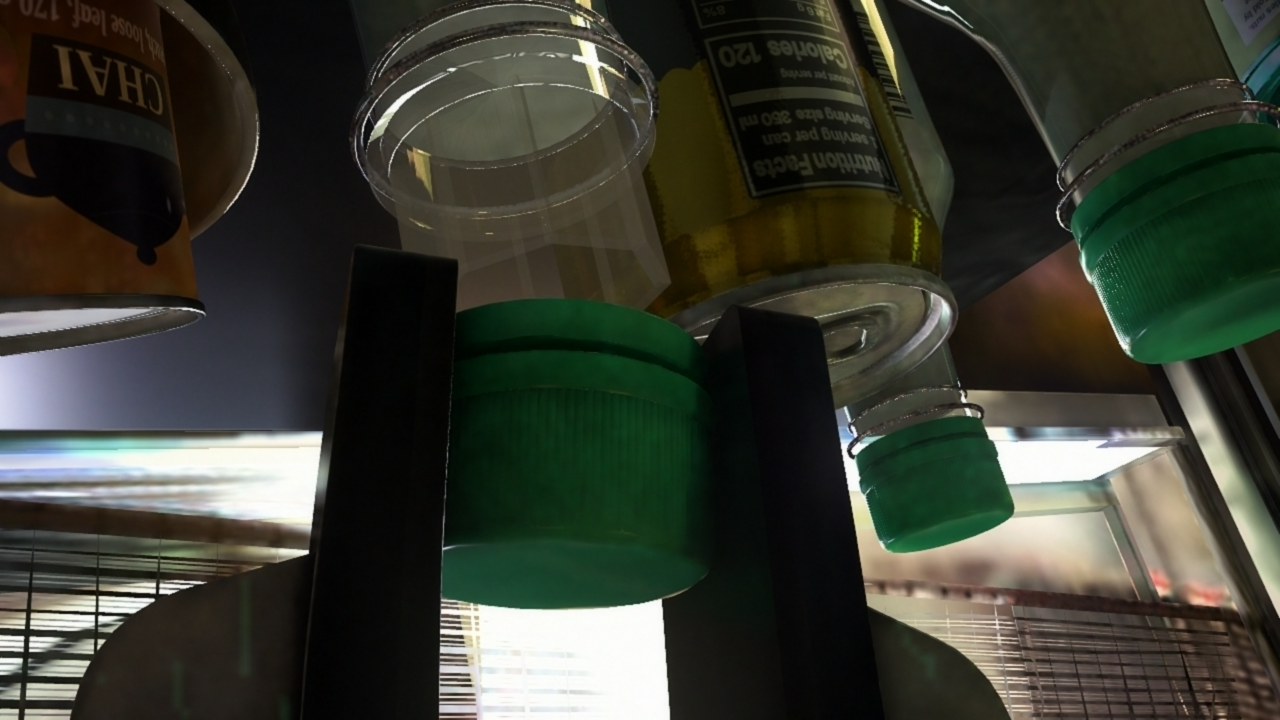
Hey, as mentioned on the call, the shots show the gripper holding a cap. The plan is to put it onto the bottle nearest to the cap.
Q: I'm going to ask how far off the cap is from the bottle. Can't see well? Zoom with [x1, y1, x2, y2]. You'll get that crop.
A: [330, 50, 950, 670]
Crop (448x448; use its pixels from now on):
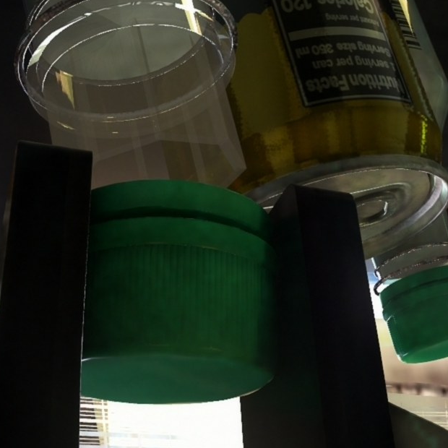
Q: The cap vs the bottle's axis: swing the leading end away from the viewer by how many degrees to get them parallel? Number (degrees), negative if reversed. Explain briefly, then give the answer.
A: If it were straight, the cap would be seen about 67° from end-on
It's seen about 66° from end-on
Its tail end leans 67 - 66 = 1° toward the viewer, so its leading end points away from the viewer
So: -1
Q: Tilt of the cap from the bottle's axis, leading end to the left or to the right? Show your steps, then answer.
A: Leading end at (165, 228)
10 mm back along its center line: (163, 309)
If it were straight, that would be at (182, 308)
The difference has a component of 19.3 px to the left
At about 8.98 px/mm, that's 19.3 / 8.98 = 2.1 mm
Its tail end leans asin(2.1 / 10) = 12° that way, so its leading end points to the right
So: Right
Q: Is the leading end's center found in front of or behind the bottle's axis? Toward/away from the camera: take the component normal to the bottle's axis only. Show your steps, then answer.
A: Leading end at (165, 228), bottle at (155, 181)
Gap along the axis ≈ 3.4 mm
Pushed straight on, it lands at (159, 202)
Its miss has a component of 20.8 px away from the viewer
Scale that way ≈ 3.81 px/mm
Offset = 20.8 / 3.81 = 5.5 mm
So: Behind
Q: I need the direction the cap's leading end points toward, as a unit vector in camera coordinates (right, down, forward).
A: [-0.01, -0.91, 0.42]
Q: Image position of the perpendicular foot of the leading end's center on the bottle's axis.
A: (161, 208)
